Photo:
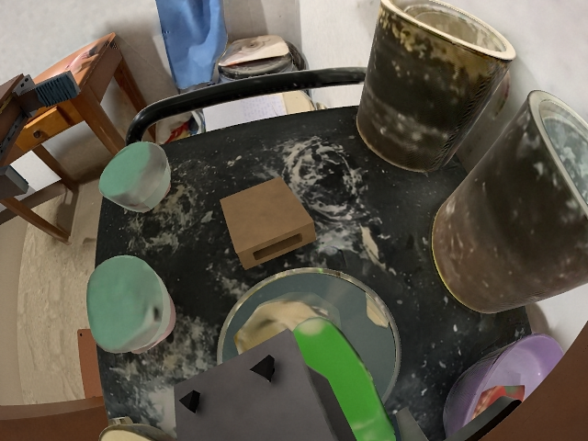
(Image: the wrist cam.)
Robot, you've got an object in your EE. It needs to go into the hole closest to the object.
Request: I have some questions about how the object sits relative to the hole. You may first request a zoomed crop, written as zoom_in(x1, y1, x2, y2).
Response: zoom_in(120, 101, 460, 441)
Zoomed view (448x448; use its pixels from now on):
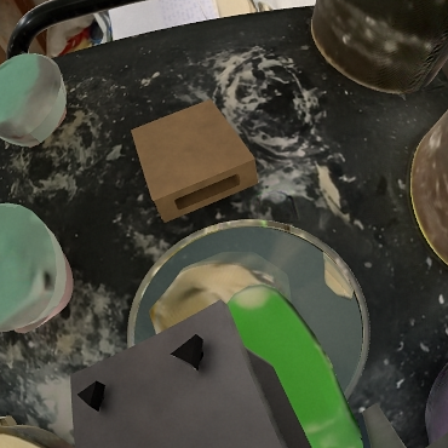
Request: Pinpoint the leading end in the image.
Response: (244, 288)
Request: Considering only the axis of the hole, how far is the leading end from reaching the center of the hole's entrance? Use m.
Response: 0.0536 m
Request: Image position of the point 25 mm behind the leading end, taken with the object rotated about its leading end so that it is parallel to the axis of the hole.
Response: (273, 343)
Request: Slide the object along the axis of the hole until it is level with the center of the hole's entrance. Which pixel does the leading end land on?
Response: (199, 196)
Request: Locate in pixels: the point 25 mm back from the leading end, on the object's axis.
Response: (275, 344)
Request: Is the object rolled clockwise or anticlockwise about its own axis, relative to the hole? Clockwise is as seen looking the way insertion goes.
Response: clockwise
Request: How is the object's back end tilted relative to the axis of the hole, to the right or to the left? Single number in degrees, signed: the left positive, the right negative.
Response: -1
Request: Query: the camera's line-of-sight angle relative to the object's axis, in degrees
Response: 73
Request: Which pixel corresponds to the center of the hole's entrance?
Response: (208, 192)
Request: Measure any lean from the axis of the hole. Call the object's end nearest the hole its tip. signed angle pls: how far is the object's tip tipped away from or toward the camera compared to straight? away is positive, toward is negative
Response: -9°
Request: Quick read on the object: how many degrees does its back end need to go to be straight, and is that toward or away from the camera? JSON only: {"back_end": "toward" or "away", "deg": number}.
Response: {"back_end": "toward", "deg": 9}
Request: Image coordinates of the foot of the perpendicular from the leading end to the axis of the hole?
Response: (255, 282)
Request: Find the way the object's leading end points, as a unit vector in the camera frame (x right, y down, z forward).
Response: [-0.42, -0.67, 0.61]
